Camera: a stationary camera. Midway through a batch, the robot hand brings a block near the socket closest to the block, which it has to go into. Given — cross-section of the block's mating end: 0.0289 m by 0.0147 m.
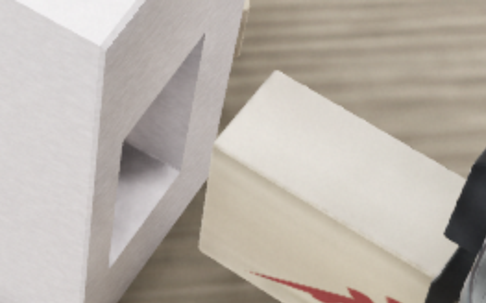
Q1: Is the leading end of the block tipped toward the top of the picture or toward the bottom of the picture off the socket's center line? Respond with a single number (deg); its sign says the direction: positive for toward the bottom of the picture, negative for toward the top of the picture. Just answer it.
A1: -2

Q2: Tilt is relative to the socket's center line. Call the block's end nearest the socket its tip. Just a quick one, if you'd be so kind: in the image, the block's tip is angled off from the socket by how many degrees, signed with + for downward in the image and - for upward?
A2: -2°

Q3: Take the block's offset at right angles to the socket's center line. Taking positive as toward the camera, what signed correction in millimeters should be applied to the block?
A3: +6.4 mm

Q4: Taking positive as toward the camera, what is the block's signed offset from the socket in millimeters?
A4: -6.4 mm

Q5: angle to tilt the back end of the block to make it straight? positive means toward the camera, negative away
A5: -3°

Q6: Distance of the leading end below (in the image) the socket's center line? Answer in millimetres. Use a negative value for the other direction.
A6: -4.6

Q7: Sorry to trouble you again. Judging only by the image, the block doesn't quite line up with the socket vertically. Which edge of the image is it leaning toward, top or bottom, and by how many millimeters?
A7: Top, 4.6 mm

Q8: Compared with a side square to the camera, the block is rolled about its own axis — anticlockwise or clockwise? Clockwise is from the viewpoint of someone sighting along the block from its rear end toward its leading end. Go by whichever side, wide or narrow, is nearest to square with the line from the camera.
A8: clockwise

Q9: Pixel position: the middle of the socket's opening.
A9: [154, 157]

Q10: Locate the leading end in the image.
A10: [233, 163]

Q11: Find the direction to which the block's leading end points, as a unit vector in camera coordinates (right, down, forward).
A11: [-0.79, -0.54, 0.29]

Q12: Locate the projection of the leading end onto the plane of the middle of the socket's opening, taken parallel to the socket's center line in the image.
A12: [179, 133]

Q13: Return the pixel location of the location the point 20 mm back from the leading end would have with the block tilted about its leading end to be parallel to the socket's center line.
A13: [359, 232]

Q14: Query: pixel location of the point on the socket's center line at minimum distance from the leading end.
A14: [209, 188]
